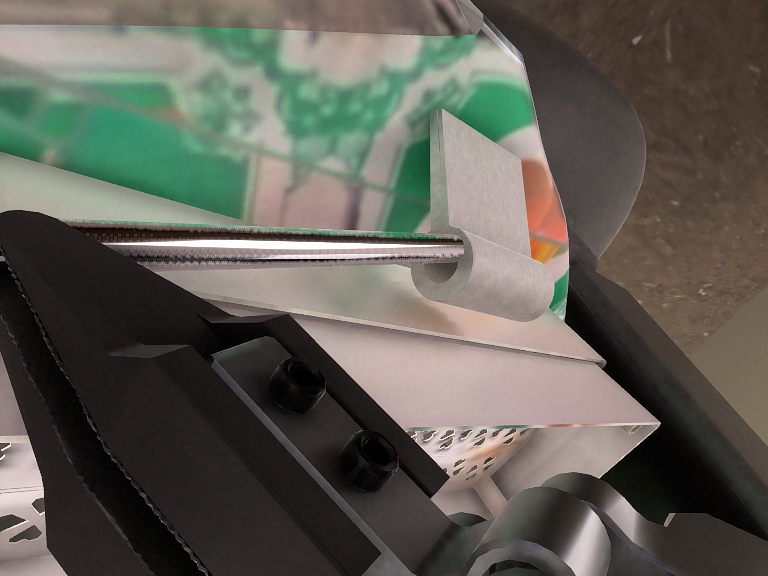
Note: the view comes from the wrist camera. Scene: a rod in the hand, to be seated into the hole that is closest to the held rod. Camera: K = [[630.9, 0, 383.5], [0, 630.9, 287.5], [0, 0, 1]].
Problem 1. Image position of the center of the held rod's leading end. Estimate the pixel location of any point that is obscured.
[452, 248]
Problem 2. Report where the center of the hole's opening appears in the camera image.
[440, 262]
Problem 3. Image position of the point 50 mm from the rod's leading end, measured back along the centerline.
[331, 247]
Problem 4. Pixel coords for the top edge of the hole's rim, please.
[447, 243]
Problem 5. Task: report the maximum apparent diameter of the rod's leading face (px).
28 px
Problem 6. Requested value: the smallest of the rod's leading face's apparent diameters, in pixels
24 px
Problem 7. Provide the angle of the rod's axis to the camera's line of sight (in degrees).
29 degrees
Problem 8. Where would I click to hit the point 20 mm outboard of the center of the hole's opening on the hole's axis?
[395, 248]
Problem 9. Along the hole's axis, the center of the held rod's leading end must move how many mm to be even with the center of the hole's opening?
4 mm
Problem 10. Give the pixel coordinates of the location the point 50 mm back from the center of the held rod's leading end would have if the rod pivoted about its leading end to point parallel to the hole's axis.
[318, 199]
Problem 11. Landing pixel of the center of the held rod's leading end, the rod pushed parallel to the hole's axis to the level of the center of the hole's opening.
[459, 251]
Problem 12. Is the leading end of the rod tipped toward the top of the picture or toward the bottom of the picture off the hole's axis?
up
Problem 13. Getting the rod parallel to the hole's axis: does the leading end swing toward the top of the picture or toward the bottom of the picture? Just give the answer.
down
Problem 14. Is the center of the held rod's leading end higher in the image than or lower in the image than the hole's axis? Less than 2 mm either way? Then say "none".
higher
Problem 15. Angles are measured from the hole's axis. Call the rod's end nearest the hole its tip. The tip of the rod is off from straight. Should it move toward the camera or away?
toward
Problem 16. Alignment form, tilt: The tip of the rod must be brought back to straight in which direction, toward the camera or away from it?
The tip must be brought back 9° toward the camera.
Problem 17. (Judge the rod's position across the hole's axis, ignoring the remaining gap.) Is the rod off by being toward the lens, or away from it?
Toward the lens, 5 mm.
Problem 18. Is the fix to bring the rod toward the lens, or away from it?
Away from the lens, 5 mm.
